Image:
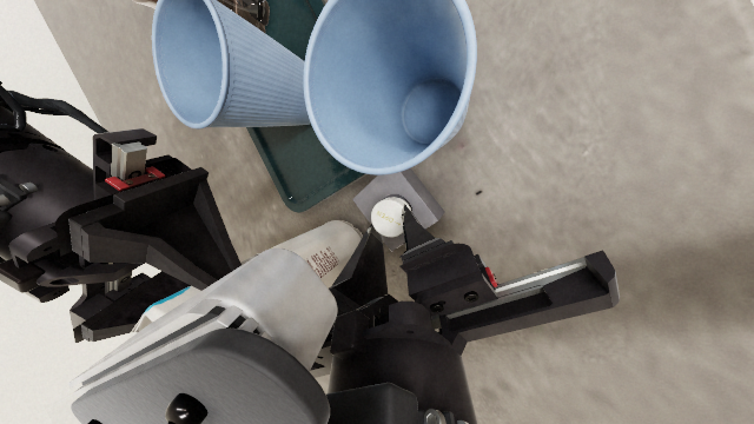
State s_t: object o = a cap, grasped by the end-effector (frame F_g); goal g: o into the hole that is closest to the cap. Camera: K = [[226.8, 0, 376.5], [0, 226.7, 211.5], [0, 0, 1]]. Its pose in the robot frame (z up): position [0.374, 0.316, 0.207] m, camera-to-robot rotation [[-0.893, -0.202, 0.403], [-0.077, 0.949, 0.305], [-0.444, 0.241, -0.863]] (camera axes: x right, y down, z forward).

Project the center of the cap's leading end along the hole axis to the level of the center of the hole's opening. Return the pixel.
(398, 211)
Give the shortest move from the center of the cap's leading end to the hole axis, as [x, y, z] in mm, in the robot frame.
[3.2, 0.8, 0.0]
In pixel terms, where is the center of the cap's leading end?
(394, 214)
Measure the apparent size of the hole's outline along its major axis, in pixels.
36
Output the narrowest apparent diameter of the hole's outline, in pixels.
32
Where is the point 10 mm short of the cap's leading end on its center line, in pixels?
(390, 217)
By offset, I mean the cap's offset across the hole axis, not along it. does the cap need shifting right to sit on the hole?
no
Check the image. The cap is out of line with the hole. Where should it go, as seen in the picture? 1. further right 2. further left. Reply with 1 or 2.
2
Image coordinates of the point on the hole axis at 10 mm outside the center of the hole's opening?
(390, 214)
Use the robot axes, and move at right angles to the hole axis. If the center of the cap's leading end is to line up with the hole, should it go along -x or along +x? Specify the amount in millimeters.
3 mm +x
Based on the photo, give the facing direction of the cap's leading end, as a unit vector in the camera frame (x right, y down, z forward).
[0.35, -0.20, 0.91]
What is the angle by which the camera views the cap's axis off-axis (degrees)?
21
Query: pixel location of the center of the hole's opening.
(395, 212)
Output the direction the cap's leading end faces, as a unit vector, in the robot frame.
[0.09, 0.07, -0.99]
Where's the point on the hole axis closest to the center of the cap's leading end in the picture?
(390, 215)
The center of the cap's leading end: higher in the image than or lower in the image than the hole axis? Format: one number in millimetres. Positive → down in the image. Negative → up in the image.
-1
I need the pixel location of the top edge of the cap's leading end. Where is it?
(394, 196)
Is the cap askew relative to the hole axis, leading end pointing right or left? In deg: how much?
6° left
